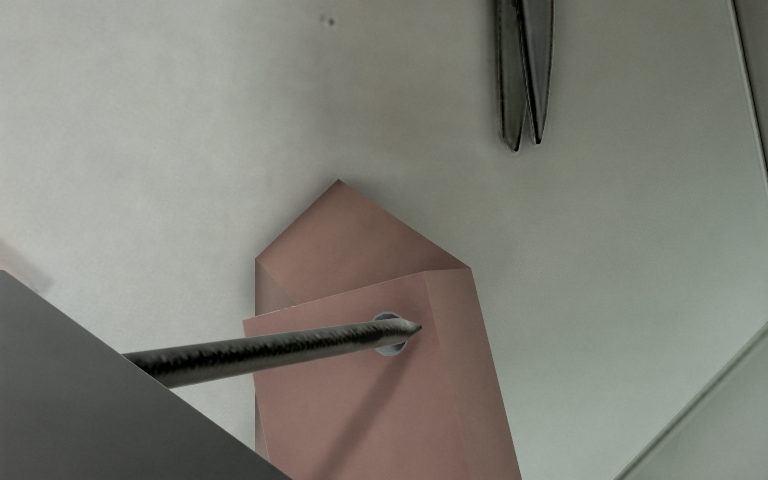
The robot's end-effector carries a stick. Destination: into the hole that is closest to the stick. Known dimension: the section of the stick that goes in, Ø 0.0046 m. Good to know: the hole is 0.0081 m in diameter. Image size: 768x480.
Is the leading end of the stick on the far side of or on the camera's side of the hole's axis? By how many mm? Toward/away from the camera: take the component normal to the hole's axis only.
camera's side, 8.1 mm

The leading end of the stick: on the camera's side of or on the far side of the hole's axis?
camera's side

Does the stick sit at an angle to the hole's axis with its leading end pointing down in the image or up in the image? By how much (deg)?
down, 1 degree

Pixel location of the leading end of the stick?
(419, 327)

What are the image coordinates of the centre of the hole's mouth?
(388, 333)

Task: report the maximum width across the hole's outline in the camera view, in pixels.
41 px

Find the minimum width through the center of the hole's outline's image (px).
35 px

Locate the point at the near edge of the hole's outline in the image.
(406, 329)

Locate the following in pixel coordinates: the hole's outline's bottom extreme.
(392, 354)

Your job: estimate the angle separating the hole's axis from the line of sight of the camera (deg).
29 degrees

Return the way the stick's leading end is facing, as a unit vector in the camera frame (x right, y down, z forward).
[0.48, 0.03, 0.88]

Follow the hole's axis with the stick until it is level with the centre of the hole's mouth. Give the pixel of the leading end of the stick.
(424, 326)

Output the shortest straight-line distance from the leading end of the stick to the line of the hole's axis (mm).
8.1 mm
